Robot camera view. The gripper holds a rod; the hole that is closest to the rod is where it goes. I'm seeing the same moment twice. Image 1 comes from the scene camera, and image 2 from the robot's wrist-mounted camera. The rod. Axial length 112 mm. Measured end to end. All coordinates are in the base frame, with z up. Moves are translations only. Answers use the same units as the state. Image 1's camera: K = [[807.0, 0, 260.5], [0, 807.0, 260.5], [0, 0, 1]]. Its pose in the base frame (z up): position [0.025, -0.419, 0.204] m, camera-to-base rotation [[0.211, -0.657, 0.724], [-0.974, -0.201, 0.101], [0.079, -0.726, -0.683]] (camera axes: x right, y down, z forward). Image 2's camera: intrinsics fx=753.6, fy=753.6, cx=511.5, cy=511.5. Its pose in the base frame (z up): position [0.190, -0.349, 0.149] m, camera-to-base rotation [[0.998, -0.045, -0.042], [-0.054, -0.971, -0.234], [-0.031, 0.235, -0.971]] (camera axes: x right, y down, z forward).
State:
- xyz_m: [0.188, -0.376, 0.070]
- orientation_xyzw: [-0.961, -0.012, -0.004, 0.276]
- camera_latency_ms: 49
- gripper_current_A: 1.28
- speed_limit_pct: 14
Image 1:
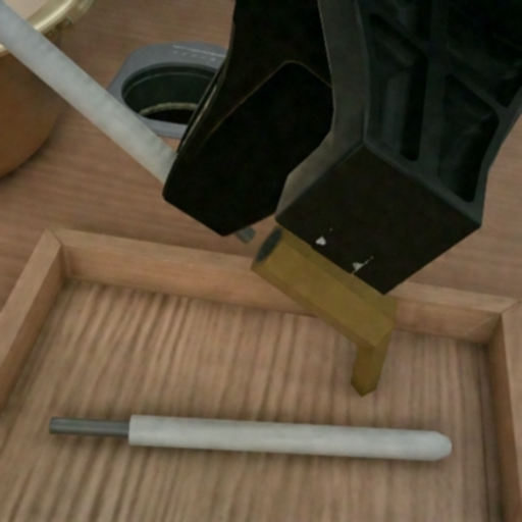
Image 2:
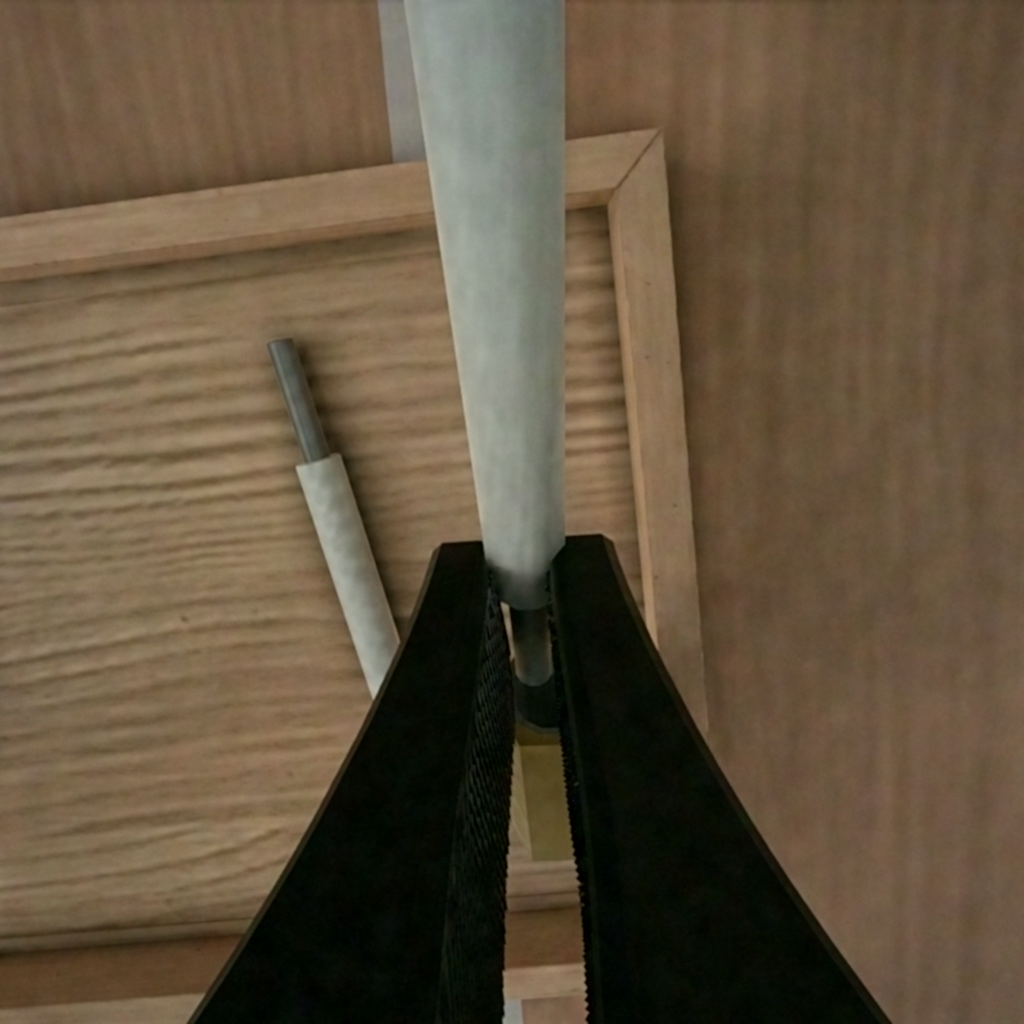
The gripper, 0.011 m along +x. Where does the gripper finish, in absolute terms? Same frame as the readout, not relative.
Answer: [0.199, -0.376, 0.070]
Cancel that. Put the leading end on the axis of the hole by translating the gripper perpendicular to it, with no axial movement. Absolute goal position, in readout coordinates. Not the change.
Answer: [0.190, -0.376, 0.070]
